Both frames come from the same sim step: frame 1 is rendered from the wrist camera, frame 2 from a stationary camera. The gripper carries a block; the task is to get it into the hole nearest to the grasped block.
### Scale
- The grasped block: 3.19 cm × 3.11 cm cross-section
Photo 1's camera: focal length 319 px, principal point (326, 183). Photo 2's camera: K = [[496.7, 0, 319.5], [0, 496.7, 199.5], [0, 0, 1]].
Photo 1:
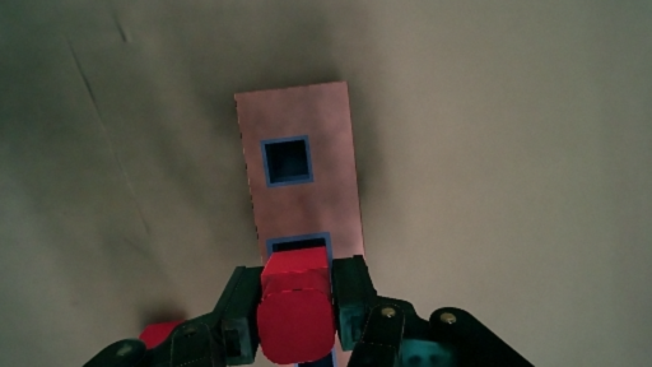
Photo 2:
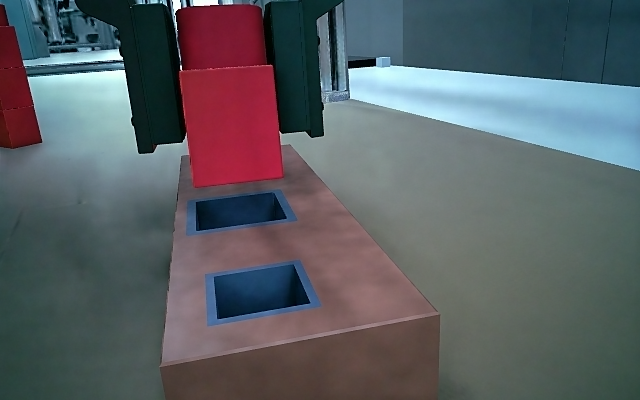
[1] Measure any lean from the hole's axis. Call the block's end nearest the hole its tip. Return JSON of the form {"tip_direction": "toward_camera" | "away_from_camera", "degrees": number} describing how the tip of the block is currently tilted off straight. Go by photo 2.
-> {"tip_direction": "toward_camera", "degrees": 8.0}
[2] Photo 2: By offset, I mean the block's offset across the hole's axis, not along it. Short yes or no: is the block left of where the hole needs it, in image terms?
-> No
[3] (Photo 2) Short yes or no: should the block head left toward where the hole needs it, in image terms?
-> Yes
